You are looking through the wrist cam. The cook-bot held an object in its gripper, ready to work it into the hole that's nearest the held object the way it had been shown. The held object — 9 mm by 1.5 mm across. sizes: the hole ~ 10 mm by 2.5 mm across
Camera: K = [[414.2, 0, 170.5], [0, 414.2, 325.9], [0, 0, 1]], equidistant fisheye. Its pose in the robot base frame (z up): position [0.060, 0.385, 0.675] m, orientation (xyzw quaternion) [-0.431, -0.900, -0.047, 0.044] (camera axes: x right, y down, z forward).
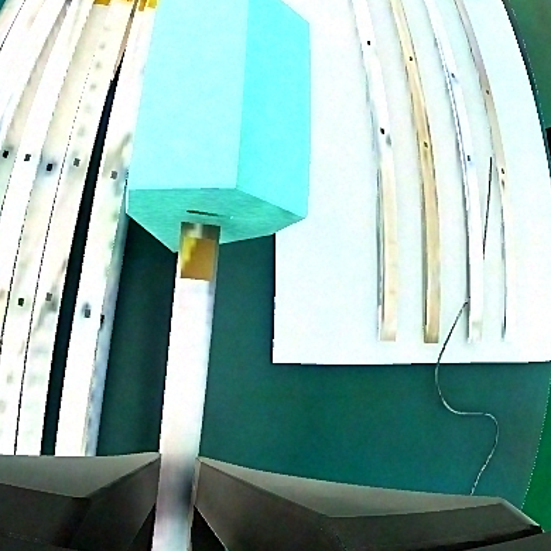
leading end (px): [200, 224]
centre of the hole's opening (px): [209, 214]
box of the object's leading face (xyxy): [181, 221, 220, 227]
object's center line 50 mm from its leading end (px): [179, 441]
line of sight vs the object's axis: 75.3°
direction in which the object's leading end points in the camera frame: [0.10, -1.00, 0.00]
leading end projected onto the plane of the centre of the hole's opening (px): [201, 219]
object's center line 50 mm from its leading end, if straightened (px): [176, 438]
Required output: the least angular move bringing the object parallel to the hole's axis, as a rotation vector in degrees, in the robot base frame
[-1, 2, -1]
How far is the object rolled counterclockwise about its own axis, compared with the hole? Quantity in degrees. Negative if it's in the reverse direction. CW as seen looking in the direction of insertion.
6.5
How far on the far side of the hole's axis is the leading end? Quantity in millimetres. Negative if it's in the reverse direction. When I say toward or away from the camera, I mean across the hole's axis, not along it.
5.9
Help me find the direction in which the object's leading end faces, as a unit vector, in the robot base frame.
[-0.84, -0.55, -0.04]
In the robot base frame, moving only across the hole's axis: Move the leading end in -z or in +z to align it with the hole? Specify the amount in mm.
+z, 6.1 mm
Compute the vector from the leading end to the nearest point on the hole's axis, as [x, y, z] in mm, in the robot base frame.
[-0.4, 0.6, 6.1]
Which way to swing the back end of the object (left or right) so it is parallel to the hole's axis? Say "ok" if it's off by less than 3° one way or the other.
ok
